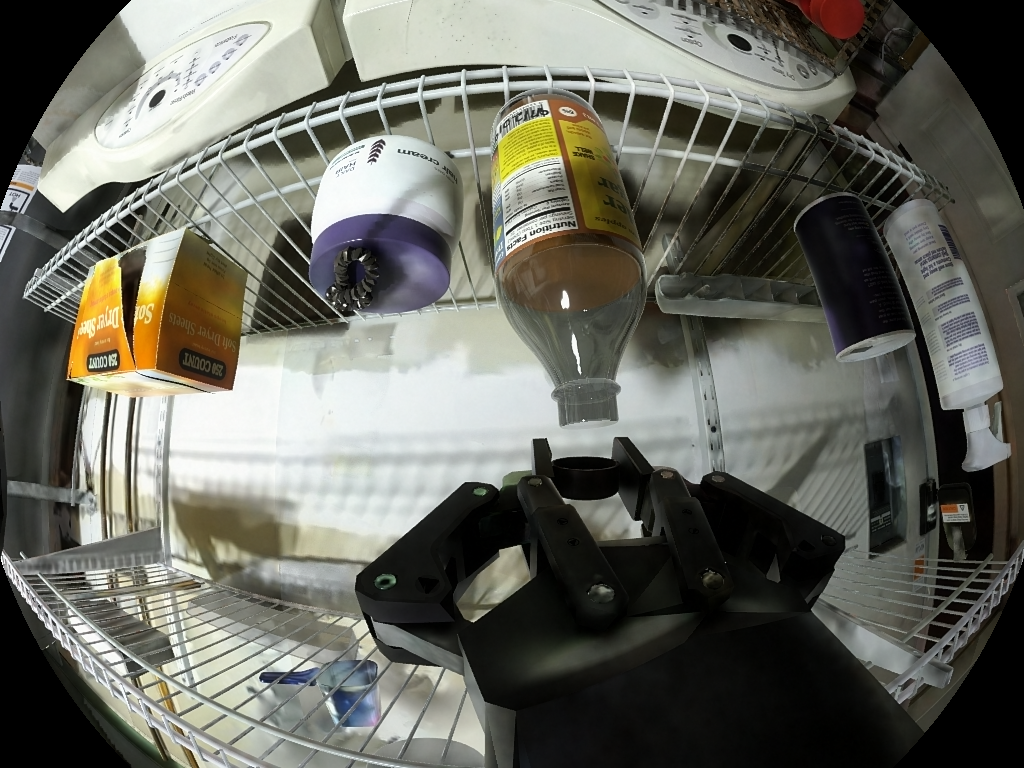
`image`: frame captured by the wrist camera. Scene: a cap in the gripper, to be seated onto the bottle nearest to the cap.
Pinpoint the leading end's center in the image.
[585, 462]
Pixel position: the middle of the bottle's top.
[588, 425]
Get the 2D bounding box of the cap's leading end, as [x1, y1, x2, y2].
[549, 456, 620, 470]
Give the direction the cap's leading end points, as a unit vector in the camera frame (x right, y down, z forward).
[0.00, -1.00, 0.01]
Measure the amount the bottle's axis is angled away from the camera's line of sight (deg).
82.2
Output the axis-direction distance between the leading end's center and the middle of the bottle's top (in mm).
14.5
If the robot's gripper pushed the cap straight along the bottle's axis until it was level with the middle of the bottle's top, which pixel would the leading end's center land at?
[582, 429]
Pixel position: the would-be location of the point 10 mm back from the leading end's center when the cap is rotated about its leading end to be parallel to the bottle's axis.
[586, 485]
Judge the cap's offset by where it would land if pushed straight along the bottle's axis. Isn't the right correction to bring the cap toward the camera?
Yes
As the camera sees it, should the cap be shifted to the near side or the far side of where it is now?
the near side
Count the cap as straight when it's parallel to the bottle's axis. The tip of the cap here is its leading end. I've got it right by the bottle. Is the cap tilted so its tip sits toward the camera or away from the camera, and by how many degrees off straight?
Tip toward the camera, 13.9°
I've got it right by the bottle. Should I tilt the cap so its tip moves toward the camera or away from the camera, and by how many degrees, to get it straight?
Tip away from the camera, 13.9°
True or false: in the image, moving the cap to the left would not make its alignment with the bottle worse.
False
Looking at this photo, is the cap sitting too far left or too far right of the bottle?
It's sitting too far left.
